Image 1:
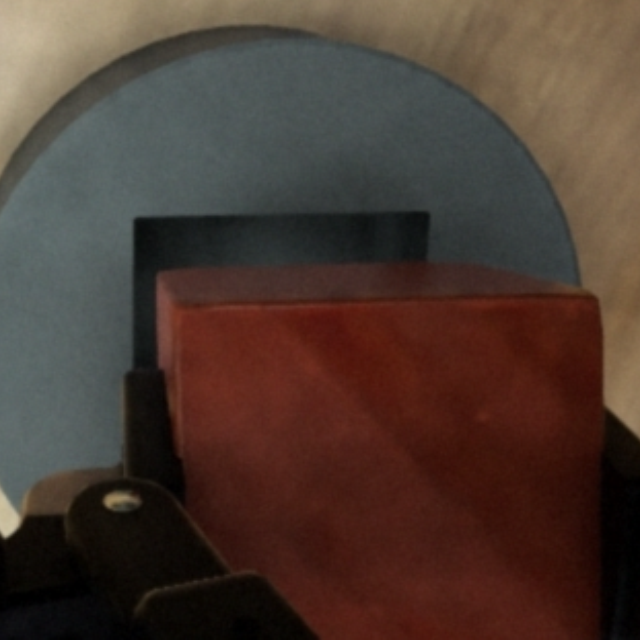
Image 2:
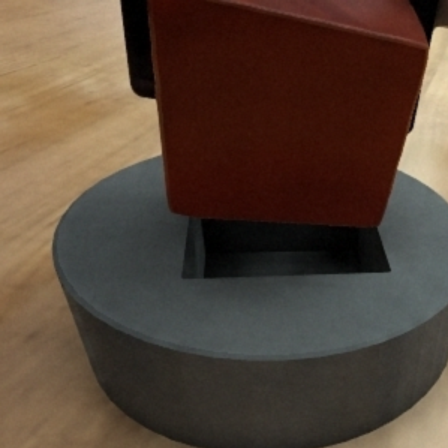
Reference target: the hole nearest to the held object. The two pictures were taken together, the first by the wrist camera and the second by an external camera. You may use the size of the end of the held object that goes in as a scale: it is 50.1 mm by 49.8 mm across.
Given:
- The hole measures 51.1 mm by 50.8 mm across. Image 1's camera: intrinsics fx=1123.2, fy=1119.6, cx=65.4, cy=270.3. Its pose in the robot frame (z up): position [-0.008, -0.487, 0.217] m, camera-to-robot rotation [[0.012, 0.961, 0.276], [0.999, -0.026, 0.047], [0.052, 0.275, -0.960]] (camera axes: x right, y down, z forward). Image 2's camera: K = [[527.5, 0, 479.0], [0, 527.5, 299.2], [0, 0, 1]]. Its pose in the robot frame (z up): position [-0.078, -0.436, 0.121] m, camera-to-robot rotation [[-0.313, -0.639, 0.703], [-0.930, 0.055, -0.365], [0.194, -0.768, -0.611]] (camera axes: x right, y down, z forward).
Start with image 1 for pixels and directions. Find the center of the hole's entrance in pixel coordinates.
[277, 355]

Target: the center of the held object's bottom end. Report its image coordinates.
[312, 416]

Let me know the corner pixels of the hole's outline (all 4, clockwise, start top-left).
[133, 217], [431, 210], [409, 483], [132, 493]

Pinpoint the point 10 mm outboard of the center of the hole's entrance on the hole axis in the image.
[291, 376]

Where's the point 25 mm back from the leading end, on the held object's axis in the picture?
[343, 455]

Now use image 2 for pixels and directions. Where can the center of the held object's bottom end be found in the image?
[276, 162]

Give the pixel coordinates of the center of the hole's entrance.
[287, 222]

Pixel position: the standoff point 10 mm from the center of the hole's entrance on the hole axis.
[286, 191]

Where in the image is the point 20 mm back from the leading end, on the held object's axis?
[282, 96]

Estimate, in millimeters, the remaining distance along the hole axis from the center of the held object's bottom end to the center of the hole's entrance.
16 mm

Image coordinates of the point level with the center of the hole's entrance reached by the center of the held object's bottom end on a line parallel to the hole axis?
[278, 213]

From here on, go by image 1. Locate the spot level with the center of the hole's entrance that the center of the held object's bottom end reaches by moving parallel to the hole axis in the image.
[288, 379]

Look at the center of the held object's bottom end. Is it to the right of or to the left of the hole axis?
right

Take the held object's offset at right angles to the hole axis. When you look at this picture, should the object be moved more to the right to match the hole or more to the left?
left

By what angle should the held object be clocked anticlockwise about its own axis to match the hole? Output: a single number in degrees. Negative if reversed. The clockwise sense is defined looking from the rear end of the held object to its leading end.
-1

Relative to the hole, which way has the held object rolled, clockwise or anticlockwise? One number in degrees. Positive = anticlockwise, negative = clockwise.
1

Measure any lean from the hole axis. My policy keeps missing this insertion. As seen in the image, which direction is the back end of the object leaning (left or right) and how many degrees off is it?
Left, 6 degrees

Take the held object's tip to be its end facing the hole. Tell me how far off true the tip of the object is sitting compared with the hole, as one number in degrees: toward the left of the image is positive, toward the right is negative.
-6°

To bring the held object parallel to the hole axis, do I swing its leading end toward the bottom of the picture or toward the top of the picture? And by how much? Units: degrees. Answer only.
11 degrees up

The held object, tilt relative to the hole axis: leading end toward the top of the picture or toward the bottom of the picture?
down

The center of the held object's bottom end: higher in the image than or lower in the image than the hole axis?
lower

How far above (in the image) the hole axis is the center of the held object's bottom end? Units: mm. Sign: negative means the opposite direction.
-4
